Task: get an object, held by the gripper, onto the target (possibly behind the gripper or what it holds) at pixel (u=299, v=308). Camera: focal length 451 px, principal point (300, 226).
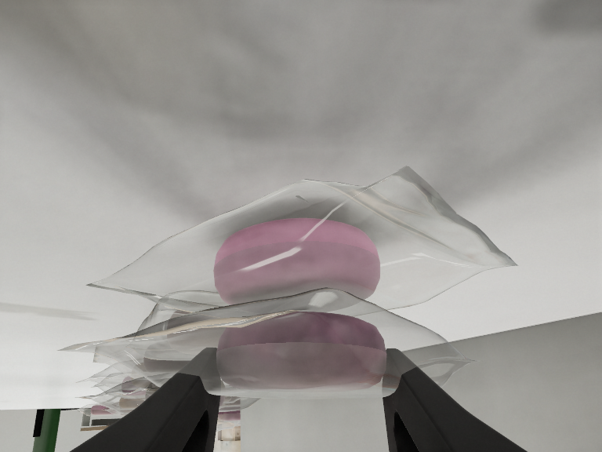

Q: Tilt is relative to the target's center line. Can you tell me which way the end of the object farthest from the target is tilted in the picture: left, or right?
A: Left
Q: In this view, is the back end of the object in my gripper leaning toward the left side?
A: Yes
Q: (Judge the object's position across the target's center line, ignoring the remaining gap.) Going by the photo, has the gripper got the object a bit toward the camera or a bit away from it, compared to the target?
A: A bit away from the camera, 7 mm.
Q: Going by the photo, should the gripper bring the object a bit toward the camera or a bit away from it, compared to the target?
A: A bit toward the camera, 7 mm.
